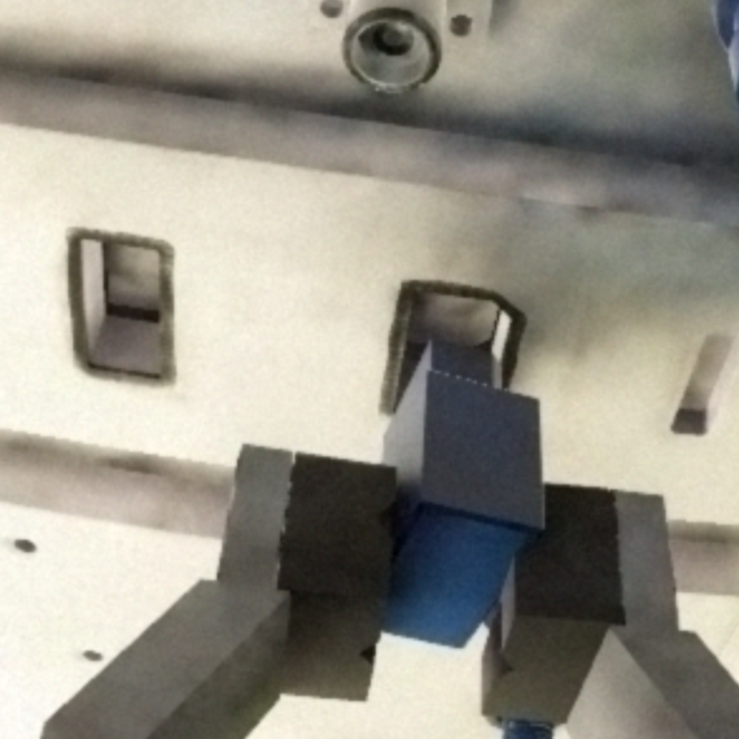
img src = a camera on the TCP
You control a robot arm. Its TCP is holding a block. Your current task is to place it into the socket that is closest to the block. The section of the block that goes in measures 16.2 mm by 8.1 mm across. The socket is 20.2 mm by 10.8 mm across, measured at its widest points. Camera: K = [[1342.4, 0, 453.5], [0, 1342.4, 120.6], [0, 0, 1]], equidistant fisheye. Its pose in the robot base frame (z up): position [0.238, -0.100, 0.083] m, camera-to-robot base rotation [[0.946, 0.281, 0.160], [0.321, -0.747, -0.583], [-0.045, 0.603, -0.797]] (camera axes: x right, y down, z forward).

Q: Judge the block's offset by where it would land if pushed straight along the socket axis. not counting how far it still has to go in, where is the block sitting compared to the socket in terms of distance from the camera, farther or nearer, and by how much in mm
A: nearer, 0.6 mm

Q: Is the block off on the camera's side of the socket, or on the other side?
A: the camera's side

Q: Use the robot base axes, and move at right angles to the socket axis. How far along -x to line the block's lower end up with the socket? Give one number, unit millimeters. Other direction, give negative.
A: -0.8
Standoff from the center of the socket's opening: 6.0 mm

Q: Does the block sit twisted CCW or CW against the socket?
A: It sits twisted 12° CW.
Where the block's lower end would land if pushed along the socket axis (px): [446, 357]

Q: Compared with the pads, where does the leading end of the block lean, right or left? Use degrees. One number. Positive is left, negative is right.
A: 0
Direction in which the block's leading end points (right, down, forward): [0.02, -0.56, 0.83]

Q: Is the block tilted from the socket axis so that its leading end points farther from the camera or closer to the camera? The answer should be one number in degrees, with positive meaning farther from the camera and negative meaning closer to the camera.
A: 3
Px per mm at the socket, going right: 9.1

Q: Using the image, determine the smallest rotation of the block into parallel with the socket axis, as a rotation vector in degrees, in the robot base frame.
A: [3, 0, 0]
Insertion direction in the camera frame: [0.04, -0.60, 0.80]

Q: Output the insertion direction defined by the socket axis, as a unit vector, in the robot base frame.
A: [0.00, 0.00, -1.00]

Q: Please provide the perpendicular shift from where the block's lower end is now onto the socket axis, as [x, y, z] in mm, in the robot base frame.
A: [0.8, -0.4, 0.0]
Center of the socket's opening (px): [451, 361]

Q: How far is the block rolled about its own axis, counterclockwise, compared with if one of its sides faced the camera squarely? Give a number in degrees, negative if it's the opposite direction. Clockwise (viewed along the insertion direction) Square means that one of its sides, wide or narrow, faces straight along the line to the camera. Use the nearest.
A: -18
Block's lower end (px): [443, 397]
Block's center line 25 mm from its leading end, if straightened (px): [429, 595]
